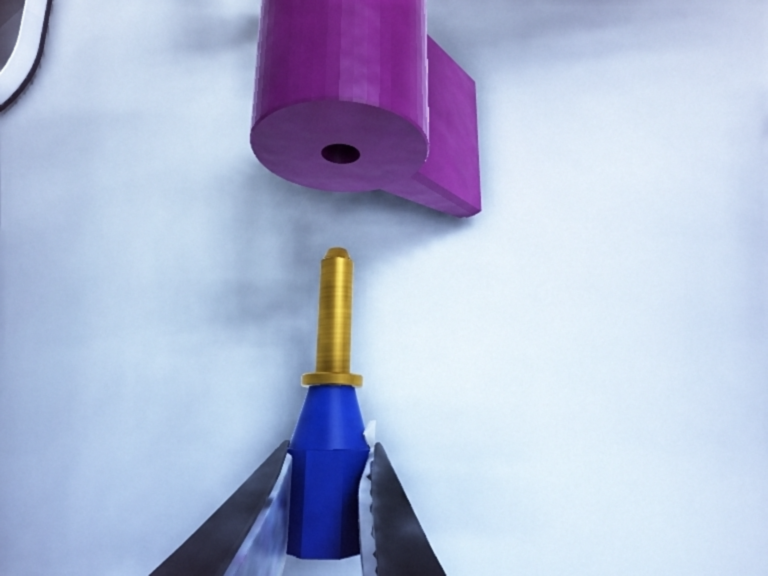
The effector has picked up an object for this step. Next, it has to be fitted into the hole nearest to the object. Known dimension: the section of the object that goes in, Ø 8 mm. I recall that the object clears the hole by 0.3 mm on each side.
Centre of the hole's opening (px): (340, 154)
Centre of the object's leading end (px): (337, 249)
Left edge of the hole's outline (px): (321, 153)
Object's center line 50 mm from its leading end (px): (328, 466)
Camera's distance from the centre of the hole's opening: 11.2 cm
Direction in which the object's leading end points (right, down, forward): [0.01, -0.96, 0.27]
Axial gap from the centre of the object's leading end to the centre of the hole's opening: 17 mm
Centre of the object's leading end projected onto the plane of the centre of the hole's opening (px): (339, 185)
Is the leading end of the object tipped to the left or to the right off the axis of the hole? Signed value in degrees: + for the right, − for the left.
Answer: +1
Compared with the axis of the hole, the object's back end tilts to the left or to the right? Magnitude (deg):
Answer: Left, 1°
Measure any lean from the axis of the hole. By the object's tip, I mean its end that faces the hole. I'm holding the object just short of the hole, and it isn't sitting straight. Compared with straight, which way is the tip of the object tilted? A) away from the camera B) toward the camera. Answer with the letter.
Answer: A
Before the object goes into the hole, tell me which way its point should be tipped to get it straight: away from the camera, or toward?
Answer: Toward
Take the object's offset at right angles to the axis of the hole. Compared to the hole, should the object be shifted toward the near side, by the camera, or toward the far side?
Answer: Toward the near side, 16 mm.
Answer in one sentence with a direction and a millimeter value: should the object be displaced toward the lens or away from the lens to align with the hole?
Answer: It should be displaced 16 mm toward the lens.
